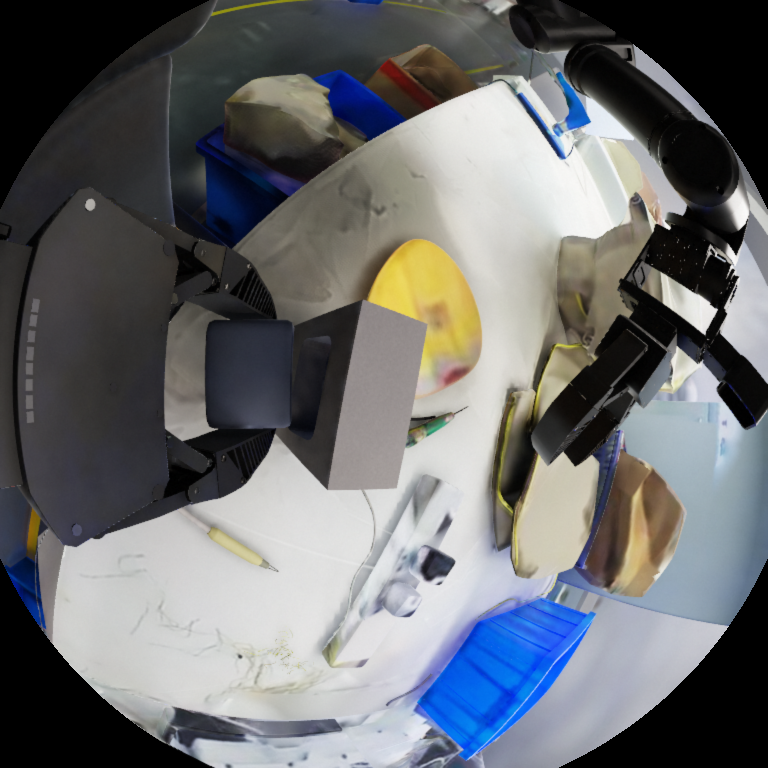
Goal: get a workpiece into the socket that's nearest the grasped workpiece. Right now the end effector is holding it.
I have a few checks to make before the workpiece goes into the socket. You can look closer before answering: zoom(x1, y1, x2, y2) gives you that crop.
zoom(180, 250, 440, 510)
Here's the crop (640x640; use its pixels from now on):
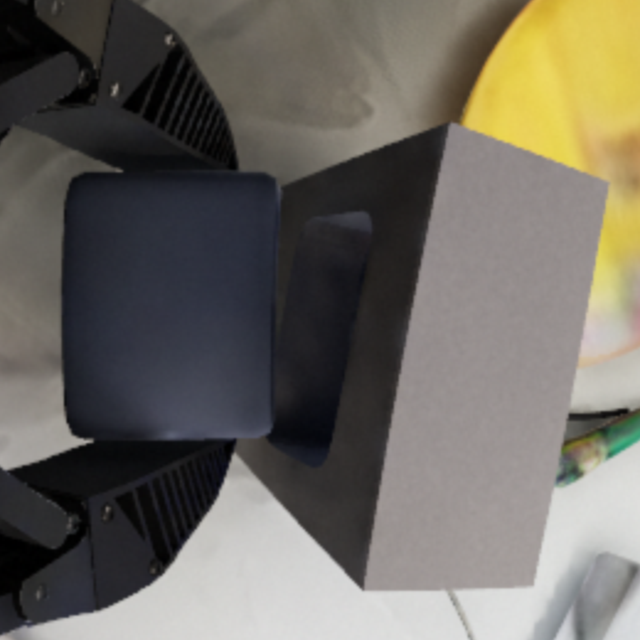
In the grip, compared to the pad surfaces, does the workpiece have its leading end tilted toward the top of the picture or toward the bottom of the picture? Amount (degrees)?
0 deg
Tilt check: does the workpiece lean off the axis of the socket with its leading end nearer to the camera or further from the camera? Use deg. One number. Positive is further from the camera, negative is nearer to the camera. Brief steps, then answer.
If it were straight, the workpiece would be seen about 75° from end-on
It's seen about 87° from end-on
Its tail end leans 87 - 75 = 12° further from the camera, so its leading end points nearer to the camera
So: -12
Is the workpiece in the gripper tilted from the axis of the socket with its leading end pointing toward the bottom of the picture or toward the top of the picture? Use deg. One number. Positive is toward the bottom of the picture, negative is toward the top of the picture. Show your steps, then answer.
Leading end at x=271, y=306
30 mm back along its center line: x=153, y=304
If it were straight, that would be at x=155, y=283
The difference has a component of 20.5 px toward the bottom of the picture
At about 4.14 px/mm, that's 20.5 / 4.14 = 5.0 mm
Its tail end leans asin(5.0 / 30) = 10° that way, so its leading end points toward the top of the picture
So: -10
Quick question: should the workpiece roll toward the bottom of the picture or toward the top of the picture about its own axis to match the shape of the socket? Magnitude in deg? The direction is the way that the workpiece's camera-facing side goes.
up, 2 deg
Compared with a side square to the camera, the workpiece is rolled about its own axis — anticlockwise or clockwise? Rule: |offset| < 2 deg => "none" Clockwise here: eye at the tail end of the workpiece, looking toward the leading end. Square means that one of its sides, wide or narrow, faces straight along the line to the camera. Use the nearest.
clockwise
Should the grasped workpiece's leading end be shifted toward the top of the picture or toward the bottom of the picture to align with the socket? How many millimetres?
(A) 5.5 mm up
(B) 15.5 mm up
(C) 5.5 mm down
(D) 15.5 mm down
C
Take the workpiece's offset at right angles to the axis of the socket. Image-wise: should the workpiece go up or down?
Down
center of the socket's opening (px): x=310, y=335
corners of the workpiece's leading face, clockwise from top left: x=283, y=168, x=276, y=454, x=265, y=405, x=271, y=192
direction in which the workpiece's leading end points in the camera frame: [0.93, 0.01, 0.36]
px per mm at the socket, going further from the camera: 1.2
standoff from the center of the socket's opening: 11.8 mm
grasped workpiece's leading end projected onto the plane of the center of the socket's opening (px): x=314, y=314
